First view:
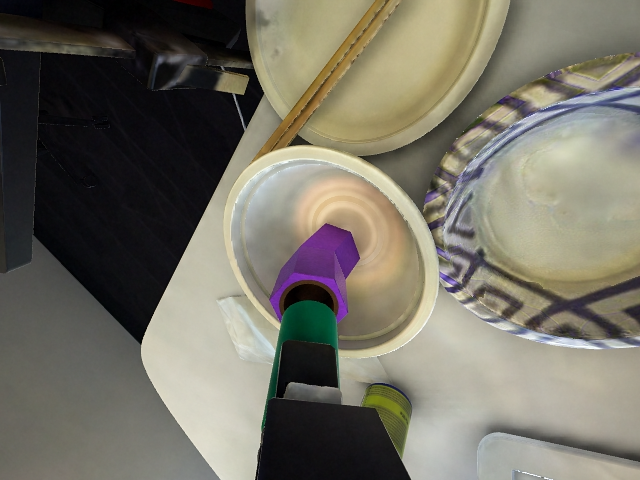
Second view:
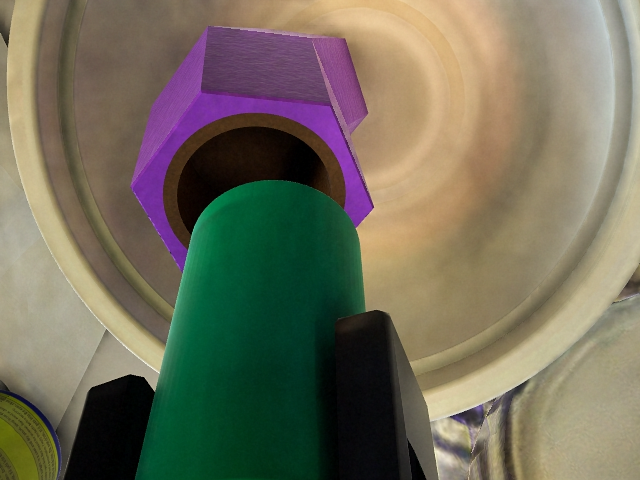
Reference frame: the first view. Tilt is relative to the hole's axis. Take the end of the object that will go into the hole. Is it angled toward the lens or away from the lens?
Toward the lens
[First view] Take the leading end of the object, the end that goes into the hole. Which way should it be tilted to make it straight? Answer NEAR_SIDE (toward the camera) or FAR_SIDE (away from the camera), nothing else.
FAR_SIDE
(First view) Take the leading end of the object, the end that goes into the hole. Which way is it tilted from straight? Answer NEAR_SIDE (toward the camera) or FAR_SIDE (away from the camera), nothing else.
NEAR_SIDE
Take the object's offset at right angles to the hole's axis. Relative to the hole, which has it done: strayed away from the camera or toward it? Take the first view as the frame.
toward
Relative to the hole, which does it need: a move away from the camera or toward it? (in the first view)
away
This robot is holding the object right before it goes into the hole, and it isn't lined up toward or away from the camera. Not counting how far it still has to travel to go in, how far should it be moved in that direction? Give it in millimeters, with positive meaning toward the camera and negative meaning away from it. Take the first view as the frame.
-3 mm
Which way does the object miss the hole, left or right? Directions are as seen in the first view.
right
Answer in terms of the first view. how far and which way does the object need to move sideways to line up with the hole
1 mm left
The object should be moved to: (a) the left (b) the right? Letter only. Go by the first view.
a
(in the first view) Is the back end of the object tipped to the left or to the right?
right
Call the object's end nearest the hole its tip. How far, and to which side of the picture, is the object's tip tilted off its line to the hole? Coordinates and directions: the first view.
2.2° to the left
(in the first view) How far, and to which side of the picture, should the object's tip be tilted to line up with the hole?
2.2° to the right
